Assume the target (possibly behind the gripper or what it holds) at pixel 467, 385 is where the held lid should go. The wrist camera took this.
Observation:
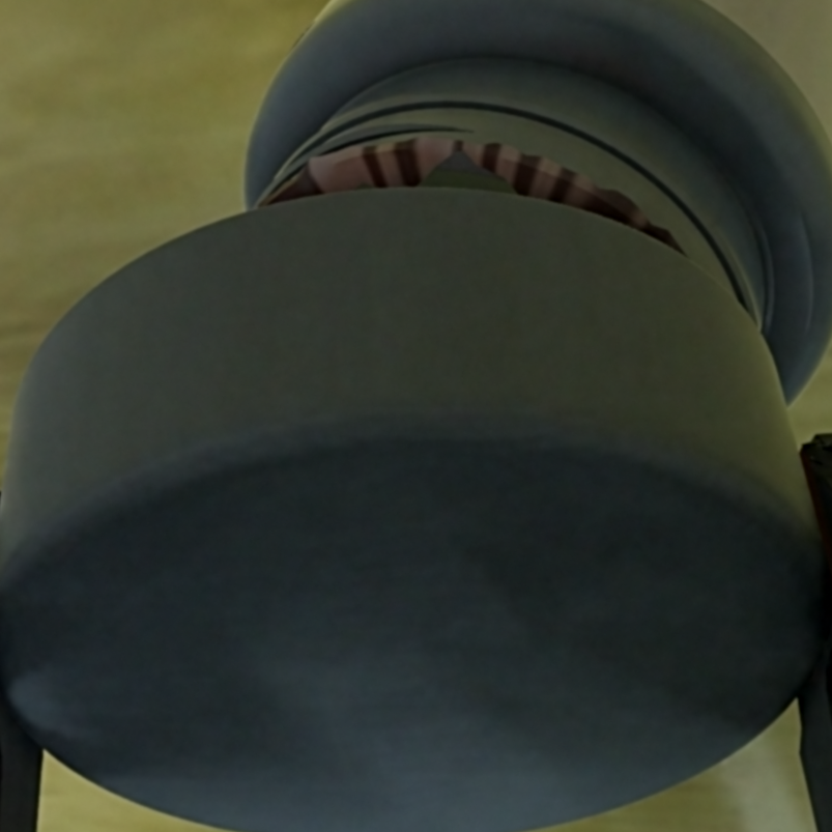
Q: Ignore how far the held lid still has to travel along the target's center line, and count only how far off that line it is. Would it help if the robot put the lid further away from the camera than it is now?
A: Yes

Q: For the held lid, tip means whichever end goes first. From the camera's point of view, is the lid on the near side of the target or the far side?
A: The near side.

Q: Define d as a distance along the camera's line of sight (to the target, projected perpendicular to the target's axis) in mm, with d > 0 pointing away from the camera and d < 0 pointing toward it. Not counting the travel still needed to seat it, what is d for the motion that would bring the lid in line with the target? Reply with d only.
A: 1.4

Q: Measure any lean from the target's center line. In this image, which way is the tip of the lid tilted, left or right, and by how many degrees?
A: Left, 23 degrees

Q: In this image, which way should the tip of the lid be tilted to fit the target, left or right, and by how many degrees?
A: Right, 23 degrees

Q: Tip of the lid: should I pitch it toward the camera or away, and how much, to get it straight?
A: Away, 5°

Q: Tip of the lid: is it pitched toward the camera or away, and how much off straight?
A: Toward, 5°

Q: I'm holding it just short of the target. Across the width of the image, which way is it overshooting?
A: To the left.

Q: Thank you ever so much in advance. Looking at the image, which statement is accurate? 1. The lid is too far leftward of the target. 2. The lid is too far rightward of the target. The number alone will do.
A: 1
